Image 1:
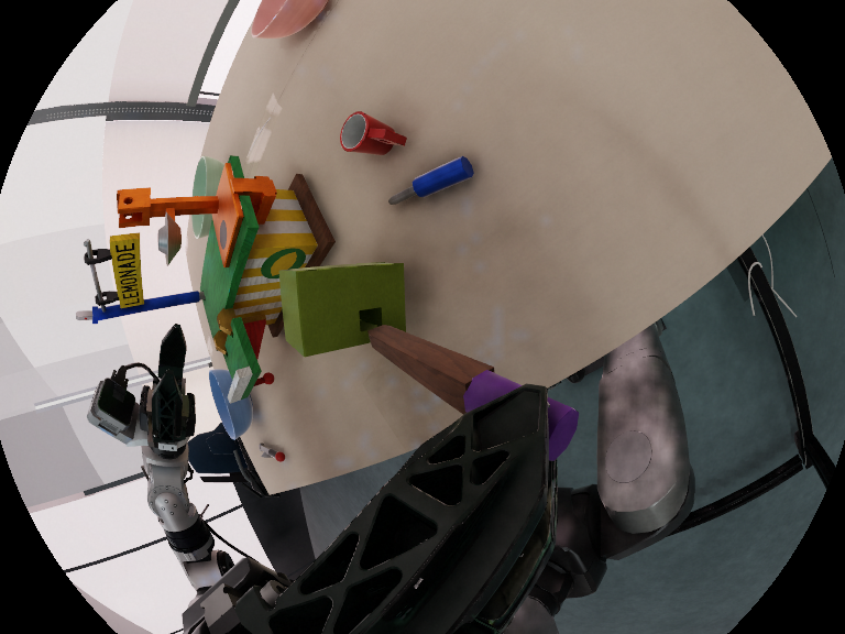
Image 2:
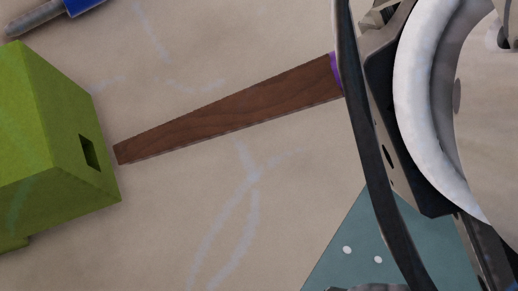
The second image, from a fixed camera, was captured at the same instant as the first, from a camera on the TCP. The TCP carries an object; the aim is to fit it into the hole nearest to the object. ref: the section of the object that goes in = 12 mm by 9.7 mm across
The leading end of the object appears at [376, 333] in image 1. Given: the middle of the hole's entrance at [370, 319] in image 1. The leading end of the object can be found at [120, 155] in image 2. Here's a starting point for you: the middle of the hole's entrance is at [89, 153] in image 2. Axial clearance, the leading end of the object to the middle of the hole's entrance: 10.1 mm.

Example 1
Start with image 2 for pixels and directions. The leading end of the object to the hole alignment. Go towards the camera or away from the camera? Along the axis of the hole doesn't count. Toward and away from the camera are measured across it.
Away
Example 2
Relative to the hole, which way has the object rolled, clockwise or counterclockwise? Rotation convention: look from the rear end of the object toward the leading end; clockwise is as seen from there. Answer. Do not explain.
Counterclockwise
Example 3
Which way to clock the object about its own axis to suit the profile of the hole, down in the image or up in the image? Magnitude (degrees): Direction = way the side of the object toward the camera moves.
11.9 degrees up
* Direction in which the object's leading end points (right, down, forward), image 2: [-0.92, 0.33, 0.20]
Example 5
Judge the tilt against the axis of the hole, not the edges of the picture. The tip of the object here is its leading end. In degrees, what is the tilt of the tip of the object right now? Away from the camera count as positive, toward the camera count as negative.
+6.2°
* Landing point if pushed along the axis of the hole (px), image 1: [366, 330]
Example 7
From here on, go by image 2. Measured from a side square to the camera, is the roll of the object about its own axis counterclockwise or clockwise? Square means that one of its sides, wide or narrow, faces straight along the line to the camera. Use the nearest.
Clockwise
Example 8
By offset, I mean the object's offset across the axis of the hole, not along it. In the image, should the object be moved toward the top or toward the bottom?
Top
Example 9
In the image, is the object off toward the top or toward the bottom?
Bottom
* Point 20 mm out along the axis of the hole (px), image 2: [146, 131]
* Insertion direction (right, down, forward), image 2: [-0.93, 0.35, 0.10]
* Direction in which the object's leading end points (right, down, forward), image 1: [-0.55, -0.20, 0.81]
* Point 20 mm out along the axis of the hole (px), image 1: [392, 325]
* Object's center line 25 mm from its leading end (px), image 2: [191, 129]
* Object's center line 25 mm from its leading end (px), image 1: [401, 348]
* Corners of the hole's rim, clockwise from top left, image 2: [77, 132], [92, 142], [101, 172], [87, 164]
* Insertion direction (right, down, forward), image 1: [-0.63, -0.15, 0.76]
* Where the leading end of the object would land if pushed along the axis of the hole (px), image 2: [91, 166]
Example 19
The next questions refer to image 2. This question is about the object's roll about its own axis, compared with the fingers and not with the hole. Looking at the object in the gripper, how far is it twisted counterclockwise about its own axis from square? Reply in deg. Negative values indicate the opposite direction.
-14.4
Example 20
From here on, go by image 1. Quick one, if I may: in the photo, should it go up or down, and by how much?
Up, 6.0 mm
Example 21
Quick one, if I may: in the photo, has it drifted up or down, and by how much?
Down, 6.0 mm
